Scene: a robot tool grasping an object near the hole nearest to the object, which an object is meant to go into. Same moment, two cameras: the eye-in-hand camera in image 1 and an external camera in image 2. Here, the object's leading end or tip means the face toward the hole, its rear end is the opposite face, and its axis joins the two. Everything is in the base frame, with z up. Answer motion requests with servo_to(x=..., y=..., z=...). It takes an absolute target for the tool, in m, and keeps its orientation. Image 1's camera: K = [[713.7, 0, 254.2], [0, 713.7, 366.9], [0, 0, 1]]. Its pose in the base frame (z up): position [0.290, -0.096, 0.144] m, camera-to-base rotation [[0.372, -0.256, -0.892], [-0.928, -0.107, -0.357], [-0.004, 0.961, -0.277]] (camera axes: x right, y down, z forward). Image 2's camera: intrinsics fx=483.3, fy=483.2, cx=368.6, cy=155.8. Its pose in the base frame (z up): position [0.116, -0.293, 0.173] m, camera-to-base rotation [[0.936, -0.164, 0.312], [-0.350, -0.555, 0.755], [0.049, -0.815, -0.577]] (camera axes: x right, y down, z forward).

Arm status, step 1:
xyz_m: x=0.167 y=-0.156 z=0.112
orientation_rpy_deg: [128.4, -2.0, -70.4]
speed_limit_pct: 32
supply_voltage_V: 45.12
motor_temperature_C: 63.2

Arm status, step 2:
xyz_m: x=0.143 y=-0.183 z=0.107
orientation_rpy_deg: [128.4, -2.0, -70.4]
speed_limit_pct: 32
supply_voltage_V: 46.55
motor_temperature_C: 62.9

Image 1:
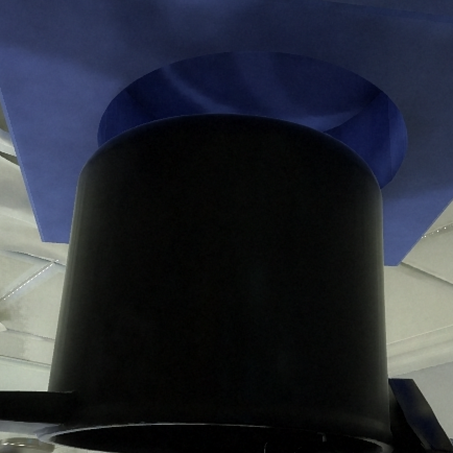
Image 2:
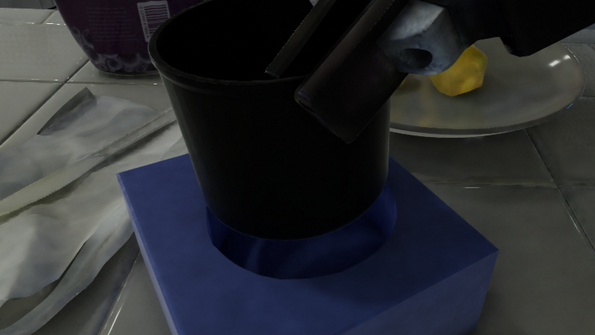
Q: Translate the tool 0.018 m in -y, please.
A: servo_to(x=0.143, y=-0.201, z=0.107)
